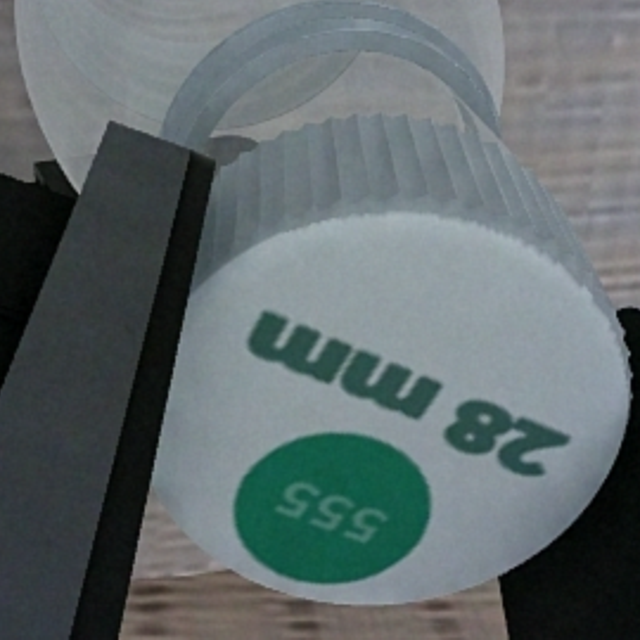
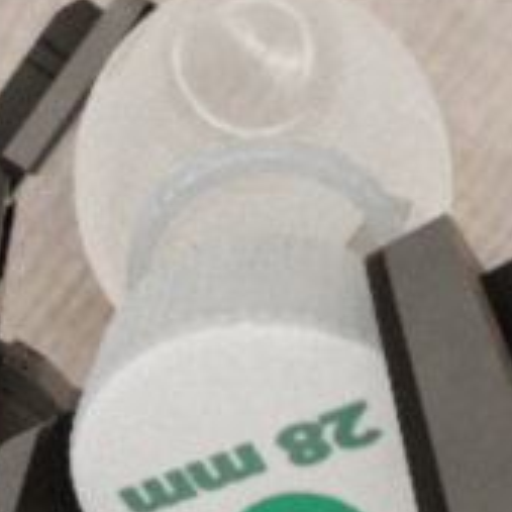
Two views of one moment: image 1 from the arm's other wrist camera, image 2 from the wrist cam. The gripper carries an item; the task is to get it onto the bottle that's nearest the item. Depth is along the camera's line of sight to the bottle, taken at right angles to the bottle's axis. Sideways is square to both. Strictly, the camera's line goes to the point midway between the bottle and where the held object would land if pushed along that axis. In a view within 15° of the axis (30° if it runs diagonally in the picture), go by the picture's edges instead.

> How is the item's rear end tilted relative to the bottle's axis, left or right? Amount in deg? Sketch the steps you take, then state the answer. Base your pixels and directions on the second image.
Leading end at x=271, y=387
10 mm back along its center line: x=264, y=462
If it were straight, that would be at x=274, y=447
The difference has a component of 10.5 px left
At about 12.78 px/mm, that's 10.5 / 12.78 = 0.8 mm
Its rear end leans asin(0.8 / 10) = 5° that way, so its leading end points right
So: left, 5°
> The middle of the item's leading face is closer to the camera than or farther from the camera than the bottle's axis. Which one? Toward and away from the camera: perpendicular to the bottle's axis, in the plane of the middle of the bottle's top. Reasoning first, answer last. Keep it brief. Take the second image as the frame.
The second image: leading end at x=271, y=387, bottle at x=274, y=339
The first image: leading end at x=368, y=313, bottle at x=377, y=264
Let g be the gap along the axis, d the offset away from the second image's camera, and s the offset to the right in the second image
s ≈ -0.4 mm
In the second image it looks 4.2 mm out along the axis: 0.42 g + 0.91 d + 0.01 s = 4.2
In the first image it looks 2.8 mm out along the axis: 0.53 g + 0.16 d + 0.83 s = 2.8
Solving: g = 5.2 mm, d = 2.2 mm
So: farther
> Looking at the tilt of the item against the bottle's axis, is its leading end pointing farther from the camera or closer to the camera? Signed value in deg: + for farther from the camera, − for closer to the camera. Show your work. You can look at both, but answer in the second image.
Leading end at x=271, y=387
10 mm back along its center line: x=264, y=462
If it were straight, that would be at x=274, y=447
The difference has a component of 14.7 px farther from the camera
At about 11.16 px/mm, that's 14.7 / 11.16 = 1.3 mm
Its rear end leans asin(1.3 / 10) = 7° that way, so its leading end points closer to the camera
So: -7
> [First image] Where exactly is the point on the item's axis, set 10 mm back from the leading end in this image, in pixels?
x=383, y=399
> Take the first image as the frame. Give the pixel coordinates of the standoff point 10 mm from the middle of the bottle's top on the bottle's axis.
x=416, y=333
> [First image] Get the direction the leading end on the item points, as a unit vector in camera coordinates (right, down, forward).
[-0.04, -0.44, 0.89]
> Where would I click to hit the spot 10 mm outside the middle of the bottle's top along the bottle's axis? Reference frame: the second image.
x=276, y=389
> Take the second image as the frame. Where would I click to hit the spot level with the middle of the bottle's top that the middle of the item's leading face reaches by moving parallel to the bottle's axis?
x=270, y=361
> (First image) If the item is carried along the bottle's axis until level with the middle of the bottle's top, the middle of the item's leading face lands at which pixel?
x=351, y=279
